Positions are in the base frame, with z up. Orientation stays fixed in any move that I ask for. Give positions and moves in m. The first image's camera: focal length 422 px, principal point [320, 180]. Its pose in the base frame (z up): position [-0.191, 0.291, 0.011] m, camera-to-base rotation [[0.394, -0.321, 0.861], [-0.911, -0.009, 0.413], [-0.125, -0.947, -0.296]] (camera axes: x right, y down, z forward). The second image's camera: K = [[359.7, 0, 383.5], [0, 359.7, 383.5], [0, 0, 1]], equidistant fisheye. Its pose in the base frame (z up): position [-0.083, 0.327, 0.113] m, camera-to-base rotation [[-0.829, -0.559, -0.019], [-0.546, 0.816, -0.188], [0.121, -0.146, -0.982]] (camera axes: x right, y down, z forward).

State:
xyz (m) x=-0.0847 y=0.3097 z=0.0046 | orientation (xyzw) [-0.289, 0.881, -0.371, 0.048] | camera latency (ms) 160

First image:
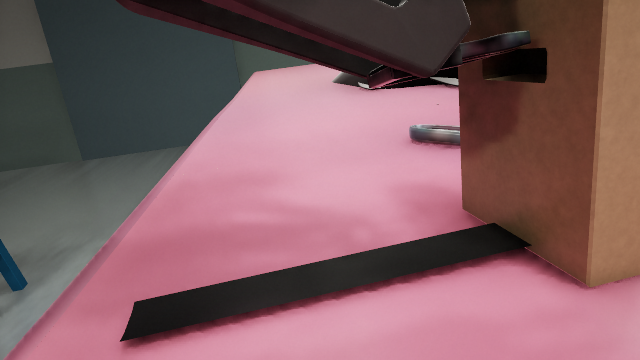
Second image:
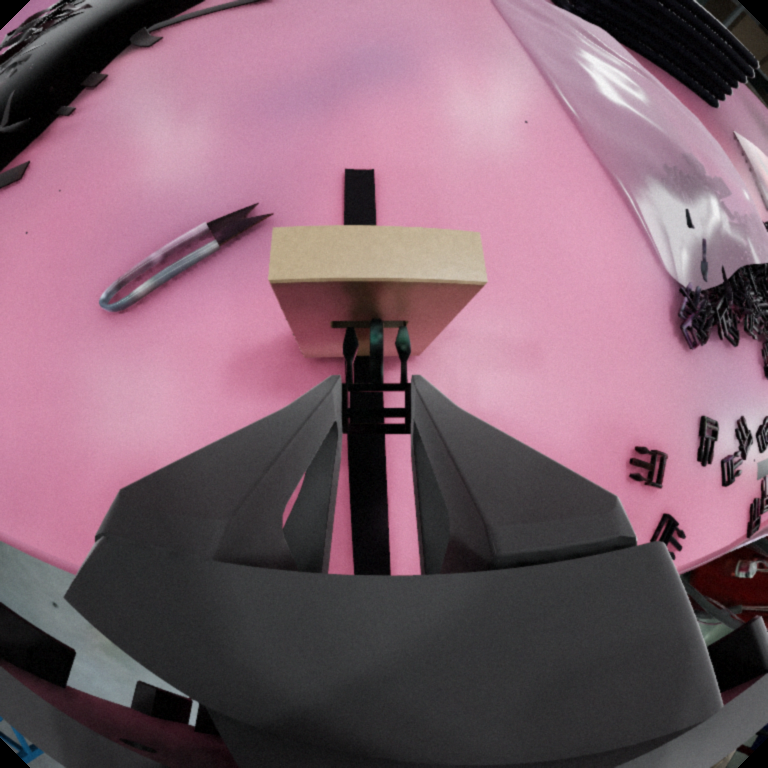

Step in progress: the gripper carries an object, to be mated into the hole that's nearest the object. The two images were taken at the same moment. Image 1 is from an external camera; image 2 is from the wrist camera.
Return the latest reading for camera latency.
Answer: 160 ms
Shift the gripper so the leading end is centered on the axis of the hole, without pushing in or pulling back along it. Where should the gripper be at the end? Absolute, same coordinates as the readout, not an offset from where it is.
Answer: x=-0.0831 y=0.3109 z=-0.0008
